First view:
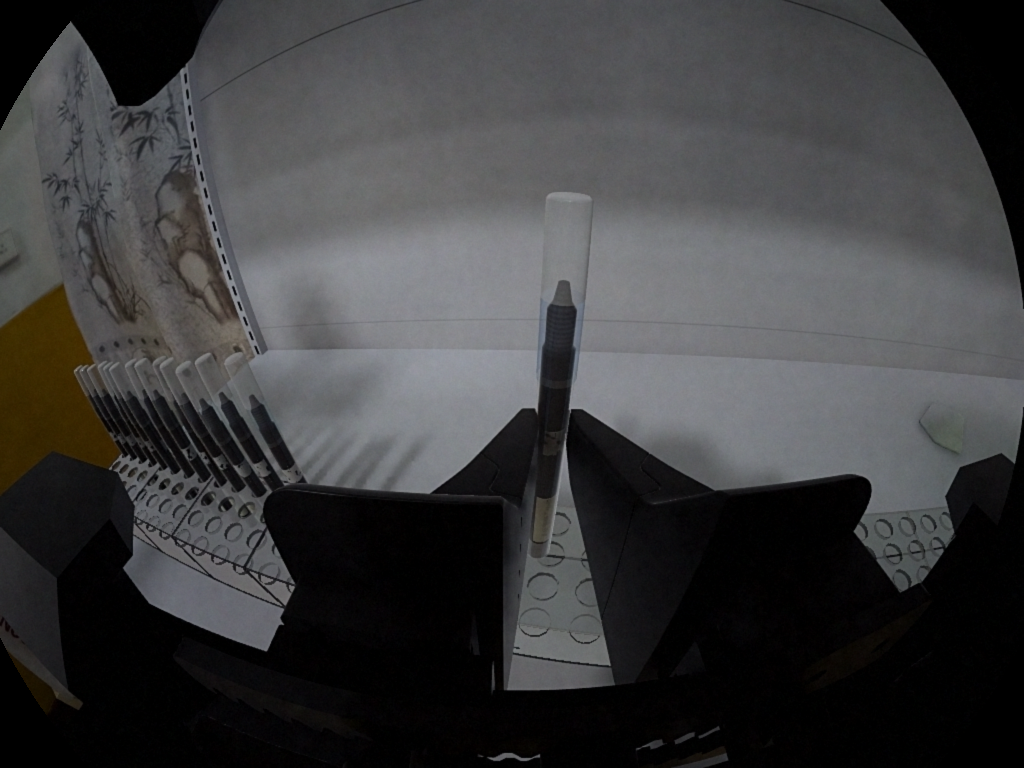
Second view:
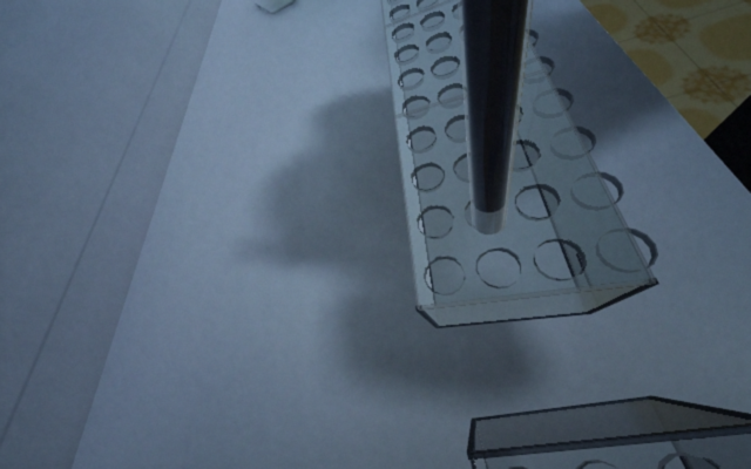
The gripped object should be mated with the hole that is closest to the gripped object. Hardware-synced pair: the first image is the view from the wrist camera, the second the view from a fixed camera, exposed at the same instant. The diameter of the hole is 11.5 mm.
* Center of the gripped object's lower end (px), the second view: (488, 223)
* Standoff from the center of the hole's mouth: 2 mm
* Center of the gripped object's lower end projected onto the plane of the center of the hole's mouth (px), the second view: (488, 225)
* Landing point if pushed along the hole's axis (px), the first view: (537, 551)
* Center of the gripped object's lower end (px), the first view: (537, 549)
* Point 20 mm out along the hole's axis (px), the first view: (548, 526)
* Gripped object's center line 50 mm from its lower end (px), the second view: (492, 55)
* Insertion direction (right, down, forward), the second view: [0.32, 0.39, 0.86]
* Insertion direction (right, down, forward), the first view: [0.10, 0.82, 0.57]
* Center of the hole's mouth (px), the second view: (483, 211)
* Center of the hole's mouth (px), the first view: (550, 553)
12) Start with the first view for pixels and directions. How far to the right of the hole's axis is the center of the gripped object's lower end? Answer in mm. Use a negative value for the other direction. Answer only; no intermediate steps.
-5
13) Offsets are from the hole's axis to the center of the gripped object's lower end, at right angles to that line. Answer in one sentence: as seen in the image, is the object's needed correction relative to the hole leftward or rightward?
Its needed correction is rightward.
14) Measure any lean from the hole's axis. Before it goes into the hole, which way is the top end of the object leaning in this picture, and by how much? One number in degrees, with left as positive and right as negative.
-6°
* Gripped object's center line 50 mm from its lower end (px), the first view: (546, 470)
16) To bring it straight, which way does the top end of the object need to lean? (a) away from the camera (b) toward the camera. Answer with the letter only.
a
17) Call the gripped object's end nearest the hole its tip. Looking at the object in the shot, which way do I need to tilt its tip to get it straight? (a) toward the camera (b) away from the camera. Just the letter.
a
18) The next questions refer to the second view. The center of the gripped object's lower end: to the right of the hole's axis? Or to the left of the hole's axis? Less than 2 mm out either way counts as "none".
none
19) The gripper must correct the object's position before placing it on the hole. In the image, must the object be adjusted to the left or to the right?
To the left
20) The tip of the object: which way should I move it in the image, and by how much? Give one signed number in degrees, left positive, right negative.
2°
